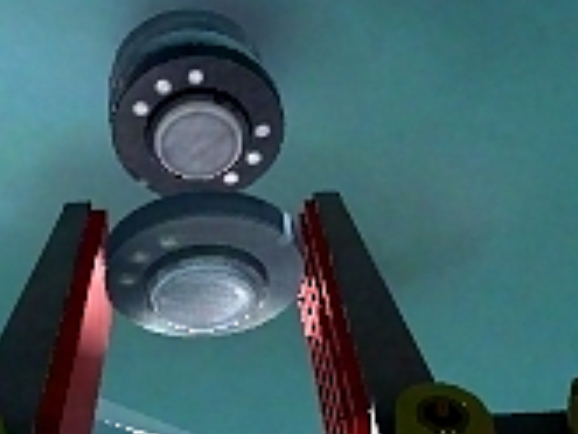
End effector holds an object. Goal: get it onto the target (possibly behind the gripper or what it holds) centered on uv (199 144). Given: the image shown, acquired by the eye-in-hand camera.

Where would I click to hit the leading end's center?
(204,253)
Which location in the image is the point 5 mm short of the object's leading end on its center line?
(204,278)
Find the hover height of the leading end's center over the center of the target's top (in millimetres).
23 mm
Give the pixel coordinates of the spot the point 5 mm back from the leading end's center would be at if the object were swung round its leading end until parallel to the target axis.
(204,273)
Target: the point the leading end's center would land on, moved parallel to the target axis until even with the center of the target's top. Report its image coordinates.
(201,172)
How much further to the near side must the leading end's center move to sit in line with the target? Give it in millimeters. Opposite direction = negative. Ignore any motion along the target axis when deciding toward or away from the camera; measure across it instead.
7
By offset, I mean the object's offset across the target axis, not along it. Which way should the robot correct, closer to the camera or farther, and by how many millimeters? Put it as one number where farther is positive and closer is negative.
-7 mm
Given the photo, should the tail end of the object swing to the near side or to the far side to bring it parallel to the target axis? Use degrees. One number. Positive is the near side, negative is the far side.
14
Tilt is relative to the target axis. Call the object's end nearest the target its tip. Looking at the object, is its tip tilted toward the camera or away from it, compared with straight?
toward
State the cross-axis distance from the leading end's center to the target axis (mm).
7 mm
